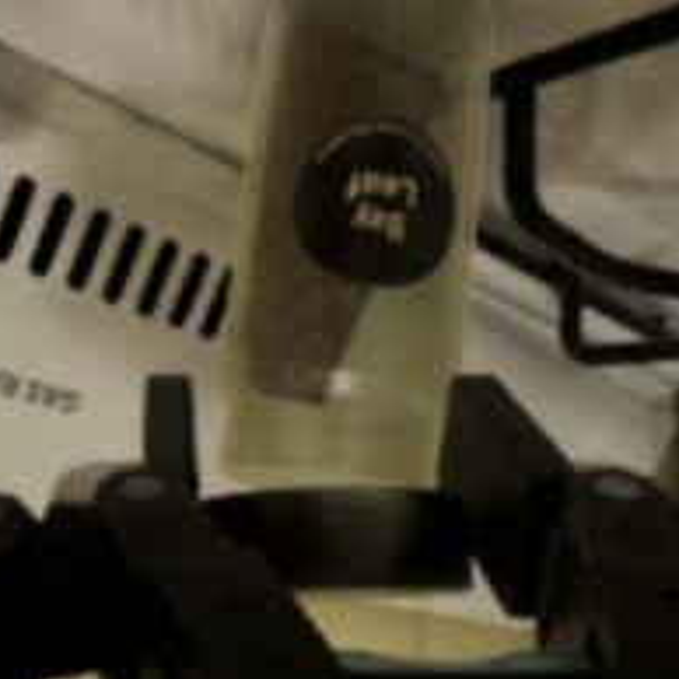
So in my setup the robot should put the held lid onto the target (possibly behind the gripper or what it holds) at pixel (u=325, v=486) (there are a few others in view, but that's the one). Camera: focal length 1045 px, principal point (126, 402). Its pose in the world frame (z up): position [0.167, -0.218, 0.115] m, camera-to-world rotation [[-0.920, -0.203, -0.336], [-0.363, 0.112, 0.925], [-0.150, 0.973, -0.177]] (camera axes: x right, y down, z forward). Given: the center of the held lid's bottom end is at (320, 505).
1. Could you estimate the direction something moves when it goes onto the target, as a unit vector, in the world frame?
[0.00, 0.00, -1.00]
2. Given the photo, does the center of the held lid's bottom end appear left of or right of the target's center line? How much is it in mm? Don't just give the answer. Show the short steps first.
Leading end at (320, 505), target at (325, 486)
Gap along the axis ≈ 5.3 mm
Pushed straight on, it lands at (324, 471)
Its miss has a component of 2.5 px left
Scale that way ≈ 6.13 px/mm
Offset = 2.5 / 6.13 = 0.4 mm
Final answer: left, 0.4 mm
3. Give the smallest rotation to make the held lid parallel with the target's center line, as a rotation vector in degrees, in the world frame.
[-6, 8, 0]
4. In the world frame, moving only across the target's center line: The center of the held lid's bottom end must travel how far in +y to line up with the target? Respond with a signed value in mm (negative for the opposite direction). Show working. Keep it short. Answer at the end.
Move right ≈ 0.4 mm, along [-0.85, -0.52, 0.00]
Move away from the camera ≈ 19.2 mm, along [-0.52, 0.85, 0.00]
y: 0.4 × -0.52 + 19.2 × 0.85 = 16.1 mm
Final answer: 16.1
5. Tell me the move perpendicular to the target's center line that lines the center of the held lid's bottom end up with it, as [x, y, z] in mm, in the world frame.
[-10.3, 16.2, 0.0]
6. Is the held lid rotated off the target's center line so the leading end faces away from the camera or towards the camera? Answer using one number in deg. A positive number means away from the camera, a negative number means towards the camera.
1
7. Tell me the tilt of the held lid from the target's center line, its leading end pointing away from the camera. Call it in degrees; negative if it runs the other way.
1
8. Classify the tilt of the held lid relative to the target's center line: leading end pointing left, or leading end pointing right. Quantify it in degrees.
left, 10 degrees
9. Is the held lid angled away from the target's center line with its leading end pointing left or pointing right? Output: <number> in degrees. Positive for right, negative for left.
-10
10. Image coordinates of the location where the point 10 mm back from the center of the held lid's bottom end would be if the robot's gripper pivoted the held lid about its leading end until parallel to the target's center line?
(312, 568)
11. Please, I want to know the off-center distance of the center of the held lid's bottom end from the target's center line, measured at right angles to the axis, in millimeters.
19.2 mm
